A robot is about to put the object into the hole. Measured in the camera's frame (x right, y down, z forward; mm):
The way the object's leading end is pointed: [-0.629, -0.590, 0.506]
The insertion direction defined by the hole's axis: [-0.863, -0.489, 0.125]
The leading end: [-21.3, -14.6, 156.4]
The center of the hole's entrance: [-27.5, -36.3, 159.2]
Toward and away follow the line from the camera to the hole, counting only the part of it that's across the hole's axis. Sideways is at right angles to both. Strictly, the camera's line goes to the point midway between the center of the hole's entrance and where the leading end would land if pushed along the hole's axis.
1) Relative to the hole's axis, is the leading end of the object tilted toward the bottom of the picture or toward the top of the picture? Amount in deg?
Up, 10 degrees
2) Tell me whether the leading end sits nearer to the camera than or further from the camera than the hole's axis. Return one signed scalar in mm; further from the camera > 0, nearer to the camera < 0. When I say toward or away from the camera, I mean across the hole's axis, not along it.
-1.9
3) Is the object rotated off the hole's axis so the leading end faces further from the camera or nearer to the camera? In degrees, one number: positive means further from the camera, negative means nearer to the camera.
25
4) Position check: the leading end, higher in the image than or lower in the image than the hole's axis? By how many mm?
Lower, 15.7 mm
